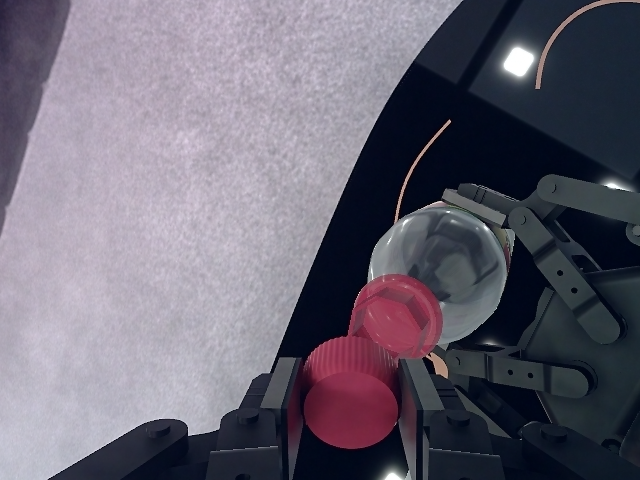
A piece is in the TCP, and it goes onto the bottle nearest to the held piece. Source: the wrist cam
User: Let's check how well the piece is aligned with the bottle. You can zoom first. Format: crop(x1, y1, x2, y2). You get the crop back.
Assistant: crop(260, 260, 480, 480)
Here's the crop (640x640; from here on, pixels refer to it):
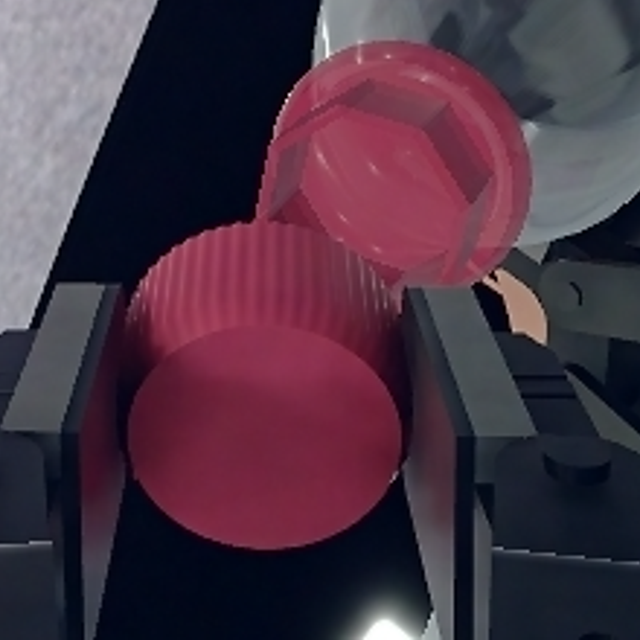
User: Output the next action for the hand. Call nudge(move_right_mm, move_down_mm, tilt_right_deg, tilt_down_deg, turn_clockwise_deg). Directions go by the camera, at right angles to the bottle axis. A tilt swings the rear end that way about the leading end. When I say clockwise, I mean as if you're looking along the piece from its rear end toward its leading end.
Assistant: nudge(8.2, -12.8, -19, -11, 0)
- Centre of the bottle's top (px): x=359, y=214
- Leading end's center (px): x=262, y=342
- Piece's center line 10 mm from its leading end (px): x=263, y=401
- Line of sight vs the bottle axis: 25 degrees
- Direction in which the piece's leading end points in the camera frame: [0.05, -0.35, 0.94]
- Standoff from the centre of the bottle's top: 9 mm
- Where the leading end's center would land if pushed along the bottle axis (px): x=287, y=312
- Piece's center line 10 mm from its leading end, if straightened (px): x=230, y=380
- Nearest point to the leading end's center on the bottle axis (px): x=337, y=240
